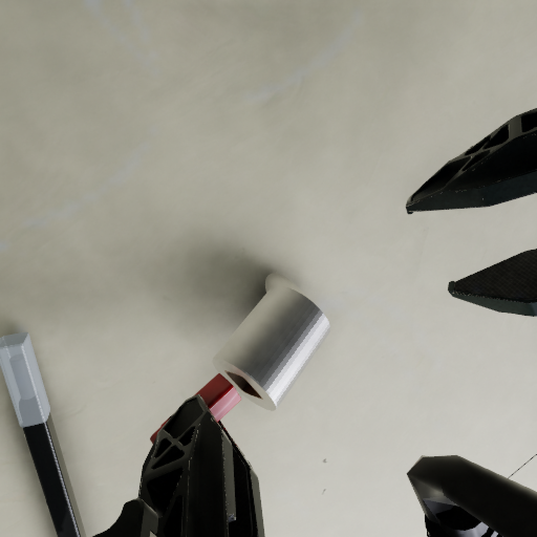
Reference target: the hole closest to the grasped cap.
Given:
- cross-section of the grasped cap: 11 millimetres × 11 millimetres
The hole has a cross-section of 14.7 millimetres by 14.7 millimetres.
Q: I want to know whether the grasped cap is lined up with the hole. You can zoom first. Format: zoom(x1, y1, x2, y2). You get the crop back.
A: zoom(180, 330, 290, 440)
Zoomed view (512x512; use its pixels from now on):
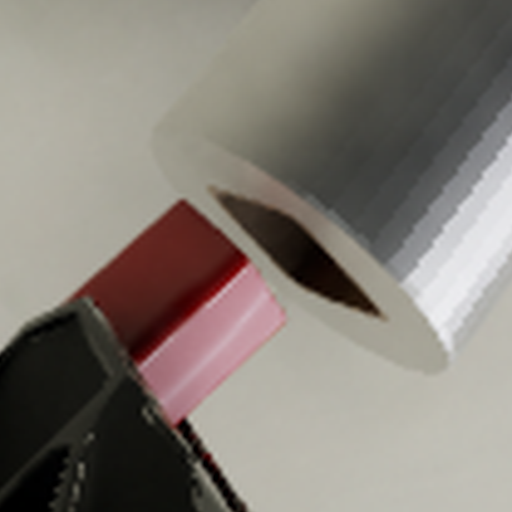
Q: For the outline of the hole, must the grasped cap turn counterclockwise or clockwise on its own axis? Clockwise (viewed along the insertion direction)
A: counterclockwise
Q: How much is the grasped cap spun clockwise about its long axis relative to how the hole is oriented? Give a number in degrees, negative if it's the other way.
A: 17
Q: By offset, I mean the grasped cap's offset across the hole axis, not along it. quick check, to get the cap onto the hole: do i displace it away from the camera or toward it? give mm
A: away from the camera, 5.2 mm
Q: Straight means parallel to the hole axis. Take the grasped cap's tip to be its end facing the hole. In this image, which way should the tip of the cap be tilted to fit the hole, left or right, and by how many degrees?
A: Left, 10 degrees
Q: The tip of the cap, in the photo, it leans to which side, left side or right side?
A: right
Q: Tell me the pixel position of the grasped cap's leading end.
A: (234, 257)
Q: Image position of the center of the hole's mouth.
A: (295, 253)
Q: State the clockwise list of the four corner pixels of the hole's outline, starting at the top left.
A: (203, 186), (294, 215), (390, 322), (296, 286)
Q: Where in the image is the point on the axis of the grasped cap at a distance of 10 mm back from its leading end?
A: (144, 340)
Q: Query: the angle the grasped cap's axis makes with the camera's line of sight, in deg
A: 83
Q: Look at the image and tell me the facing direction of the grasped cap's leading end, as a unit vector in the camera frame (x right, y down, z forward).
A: [0.72, -0.60, 0.35]
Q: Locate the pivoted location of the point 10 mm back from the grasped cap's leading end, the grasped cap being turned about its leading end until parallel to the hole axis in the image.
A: (159, 353)
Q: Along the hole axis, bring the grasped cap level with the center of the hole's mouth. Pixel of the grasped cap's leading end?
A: (269, 213)
